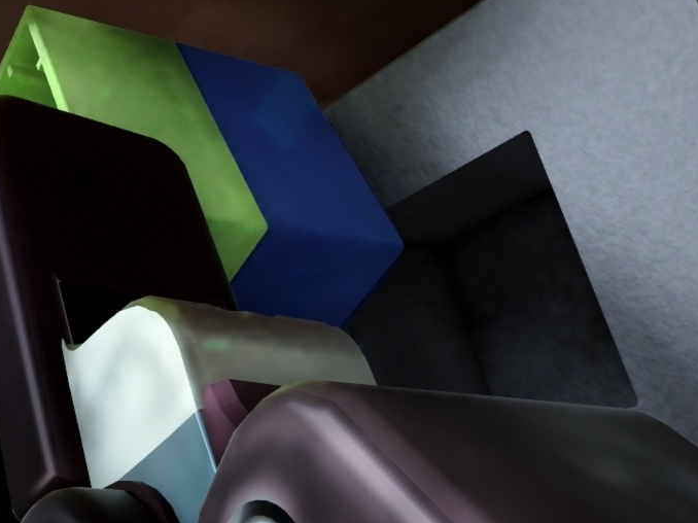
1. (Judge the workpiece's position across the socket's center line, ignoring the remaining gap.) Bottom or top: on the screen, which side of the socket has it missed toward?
top
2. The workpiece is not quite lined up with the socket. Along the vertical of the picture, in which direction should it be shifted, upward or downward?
Downward
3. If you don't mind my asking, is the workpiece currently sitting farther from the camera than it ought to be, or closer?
farther
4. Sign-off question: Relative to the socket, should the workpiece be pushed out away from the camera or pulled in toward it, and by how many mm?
In toward the camera, 19.8 mm
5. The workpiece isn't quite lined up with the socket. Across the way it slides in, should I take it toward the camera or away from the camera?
toward
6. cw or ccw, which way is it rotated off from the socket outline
ccw
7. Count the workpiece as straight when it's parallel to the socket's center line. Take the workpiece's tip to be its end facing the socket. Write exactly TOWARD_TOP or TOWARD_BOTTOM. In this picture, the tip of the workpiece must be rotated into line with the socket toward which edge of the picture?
TOWARD_TOP
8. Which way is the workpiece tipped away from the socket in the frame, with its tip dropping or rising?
dropping
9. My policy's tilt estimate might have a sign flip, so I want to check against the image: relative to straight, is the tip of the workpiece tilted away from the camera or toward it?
The tip is tilted toward the camera.
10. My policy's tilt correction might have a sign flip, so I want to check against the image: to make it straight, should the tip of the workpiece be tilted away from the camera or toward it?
The tip should be tilted away from the camera.
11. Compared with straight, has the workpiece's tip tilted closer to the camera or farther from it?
Closer to the camera.
